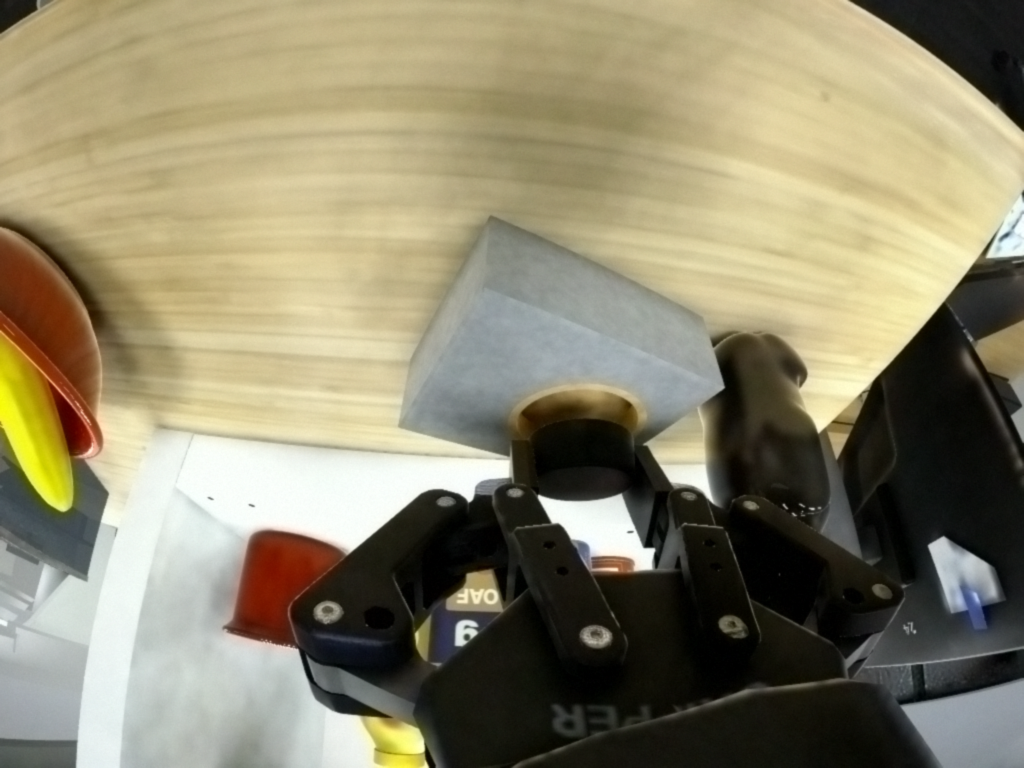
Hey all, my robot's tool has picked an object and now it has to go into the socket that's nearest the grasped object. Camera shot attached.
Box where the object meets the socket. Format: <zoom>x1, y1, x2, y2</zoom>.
<zoom>480, 350, 690, 560</zoom>
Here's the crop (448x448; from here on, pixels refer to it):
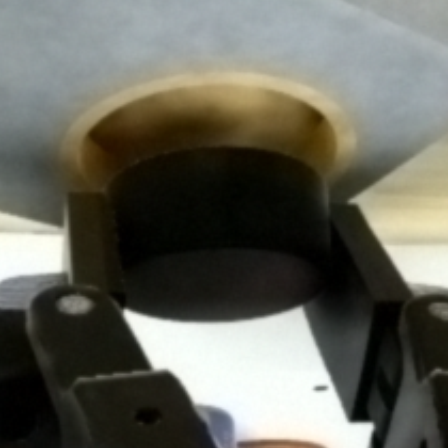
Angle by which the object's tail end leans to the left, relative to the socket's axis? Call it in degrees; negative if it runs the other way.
+1
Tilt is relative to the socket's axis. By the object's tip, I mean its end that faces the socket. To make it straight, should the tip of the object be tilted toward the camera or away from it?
The tip should be tilted 3° away from the camera.
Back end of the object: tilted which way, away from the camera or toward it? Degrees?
Away from the camera, 3°
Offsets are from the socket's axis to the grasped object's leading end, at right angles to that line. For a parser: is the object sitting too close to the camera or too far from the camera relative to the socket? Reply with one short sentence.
It is too far from the camera.
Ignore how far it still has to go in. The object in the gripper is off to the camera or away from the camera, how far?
Away from the camera, 6.3 mm.
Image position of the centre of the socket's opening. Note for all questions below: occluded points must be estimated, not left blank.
(208, 159)
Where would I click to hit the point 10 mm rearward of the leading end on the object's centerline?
(215, 252)
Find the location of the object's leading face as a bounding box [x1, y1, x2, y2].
[101, 144, 326, 242]
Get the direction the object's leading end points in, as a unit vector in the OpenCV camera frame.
[0.03, -0.84, 0.54]
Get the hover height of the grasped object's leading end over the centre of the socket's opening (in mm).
4.1
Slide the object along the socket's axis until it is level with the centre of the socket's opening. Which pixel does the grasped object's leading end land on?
(212, 177)
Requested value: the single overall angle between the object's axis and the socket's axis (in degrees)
4
